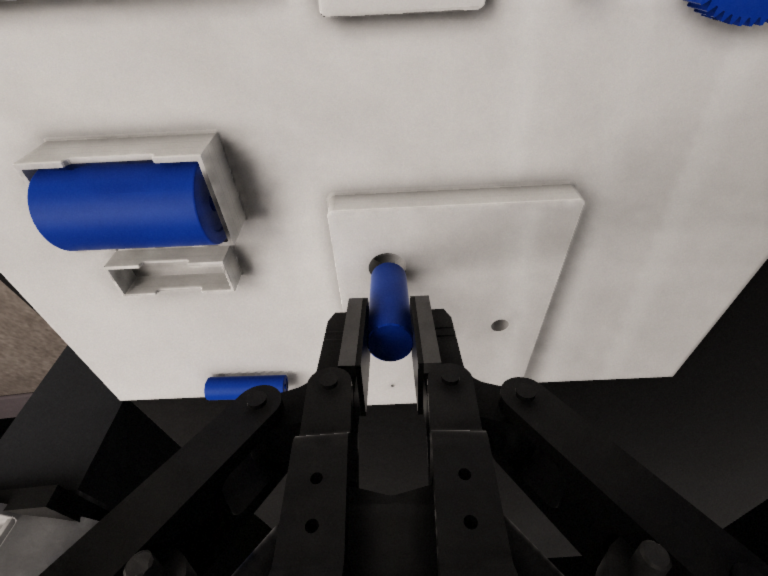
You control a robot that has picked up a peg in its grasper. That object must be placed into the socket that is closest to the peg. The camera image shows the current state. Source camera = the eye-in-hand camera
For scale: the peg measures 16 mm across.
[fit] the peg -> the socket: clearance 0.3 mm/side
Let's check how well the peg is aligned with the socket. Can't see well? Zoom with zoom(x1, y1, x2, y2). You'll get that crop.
zoom(260, 170, 470, 380)
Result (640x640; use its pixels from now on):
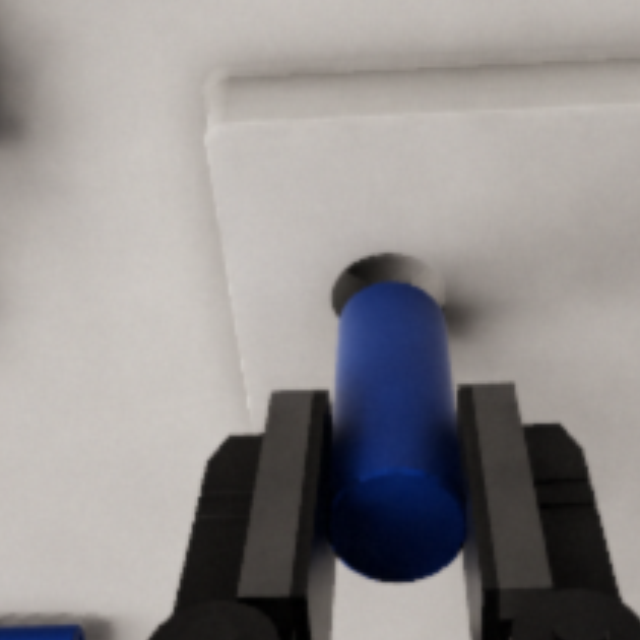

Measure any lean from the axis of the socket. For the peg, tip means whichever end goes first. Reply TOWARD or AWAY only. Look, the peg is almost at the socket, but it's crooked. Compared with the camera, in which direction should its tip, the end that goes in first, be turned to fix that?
TOWARD

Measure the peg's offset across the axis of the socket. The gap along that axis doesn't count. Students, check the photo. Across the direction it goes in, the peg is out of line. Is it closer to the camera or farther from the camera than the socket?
Farther

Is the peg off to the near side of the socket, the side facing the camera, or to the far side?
far

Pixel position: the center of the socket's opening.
(388, 298)

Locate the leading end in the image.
(392, 329)

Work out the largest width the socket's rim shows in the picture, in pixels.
112

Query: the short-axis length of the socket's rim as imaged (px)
85

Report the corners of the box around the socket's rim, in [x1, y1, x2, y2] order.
[332, 254, 444, 339]

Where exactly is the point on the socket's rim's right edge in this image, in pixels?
(444, 295)

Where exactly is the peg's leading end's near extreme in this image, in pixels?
(389, 280)

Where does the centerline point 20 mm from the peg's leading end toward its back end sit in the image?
(393, 398)

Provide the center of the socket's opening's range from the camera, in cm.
18.0 cm

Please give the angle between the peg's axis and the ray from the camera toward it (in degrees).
27

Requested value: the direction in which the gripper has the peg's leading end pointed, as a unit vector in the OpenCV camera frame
[0.00, -0.48, 0.88]

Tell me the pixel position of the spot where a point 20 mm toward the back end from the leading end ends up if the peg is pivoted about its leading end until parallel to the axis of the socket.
(396, 427)

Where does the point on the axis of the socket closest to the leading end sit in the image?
(389, 321)

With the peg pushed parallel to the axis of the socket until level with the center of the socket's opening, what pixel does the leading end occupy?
(390, 306)

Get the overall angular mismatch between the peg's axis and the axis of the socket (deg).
15
